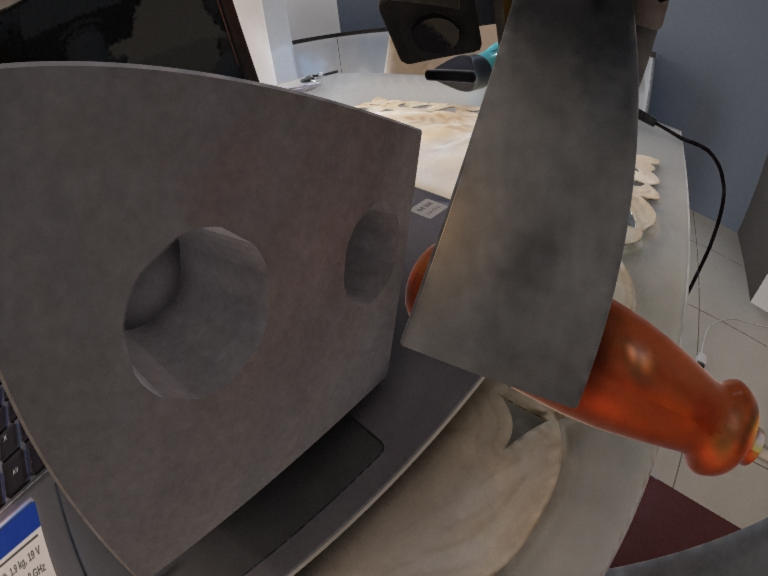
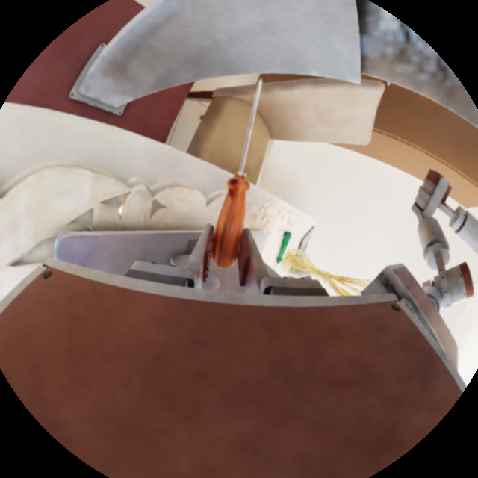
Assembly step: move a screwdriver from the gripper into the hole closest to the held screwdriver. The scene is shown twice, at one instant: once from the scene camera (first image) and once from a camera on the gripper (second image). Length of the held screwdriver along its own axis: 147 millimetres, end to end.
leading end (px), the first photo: x=418, y=273
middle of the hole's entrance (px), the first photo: x=374, y=255
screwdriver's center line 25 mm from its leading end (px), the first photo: x=550, y=338
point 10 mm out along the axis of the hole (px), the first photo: x=415, y=266
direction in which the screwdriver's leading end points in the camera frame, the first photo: [-0.80, -0.42, 0.43]
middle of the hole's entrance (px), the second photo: x=205, y=282
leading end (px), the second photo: x=222, y=266
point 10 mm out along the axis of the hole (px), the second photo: x=206, y=272
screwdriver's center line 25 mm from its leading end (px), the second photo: x=228, y=234
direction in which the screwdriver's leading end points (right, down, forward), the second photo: [-0.20, 0.95, 0.26]
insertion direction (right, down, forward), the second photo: [-0.20, 0.89, 0.41]
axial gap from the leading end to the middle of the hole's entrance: 15.3 mm
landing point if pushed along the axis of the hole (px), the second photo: x=219, y=281
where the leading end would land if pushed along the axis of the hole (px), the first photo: x=346, y=253

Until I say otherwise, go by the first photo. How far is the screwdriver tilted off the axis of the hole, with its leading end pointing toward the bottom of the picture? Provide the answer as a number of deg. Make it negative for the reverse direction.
-9

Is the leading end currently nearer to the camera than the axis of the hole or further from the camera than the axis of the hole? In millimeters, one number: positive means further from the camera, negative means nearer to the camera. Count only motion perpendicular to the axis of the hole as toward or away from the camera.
-11.7

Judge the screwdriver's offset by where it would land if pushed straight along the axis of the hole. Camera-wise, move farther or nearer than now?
Farther

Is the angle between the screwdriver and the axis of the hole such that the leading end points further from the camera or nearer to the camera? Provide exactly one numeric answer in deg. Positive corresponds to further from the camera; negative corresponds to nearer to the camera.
2
